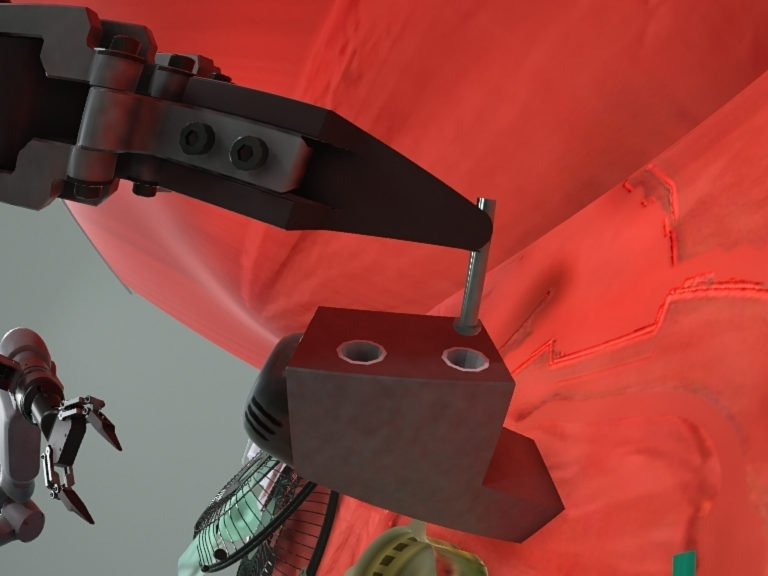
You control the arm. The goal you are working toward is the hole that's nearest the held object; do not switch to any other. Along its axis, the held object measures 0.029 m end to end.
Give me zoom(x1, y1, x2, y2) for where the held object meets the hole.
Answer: zoom(360, 230, 540, 410)
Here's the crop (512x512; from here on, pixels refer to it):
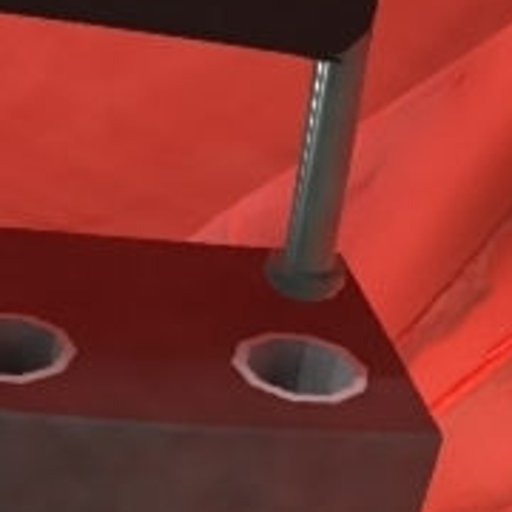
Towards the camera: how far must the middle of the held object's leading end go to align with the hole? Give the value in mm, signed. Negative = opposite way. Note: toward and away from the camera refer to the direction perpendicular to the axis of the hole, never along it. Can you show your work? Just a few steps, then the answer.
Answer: Leading end at (302, 290), hole at (300, 365)
Gap along the axis ≈ 8.5 mm
Pushed straight in, it lands at (283, 386)
Its miss has a component of 23.6 px closer to the camera
Scale that way ≈ 5.84 px/mm
Offset = 23.6 / 5.84 = 4.0 mm
=> -4.0
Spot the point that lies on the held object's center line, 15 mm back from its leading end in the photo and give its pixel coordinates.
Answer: (334, 101)
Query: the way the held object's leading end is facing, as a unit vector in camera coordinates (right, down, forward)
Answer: [-0.08, 0.94, 0.33]
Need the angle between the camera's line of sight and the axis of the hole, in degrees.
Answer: 62°
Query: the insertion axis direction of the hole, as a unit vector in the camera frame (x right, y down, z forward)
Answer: [-0.08, 0.95, 0.31]
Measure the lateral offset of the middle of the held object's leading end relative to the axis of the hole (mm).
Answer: 4.2 mm
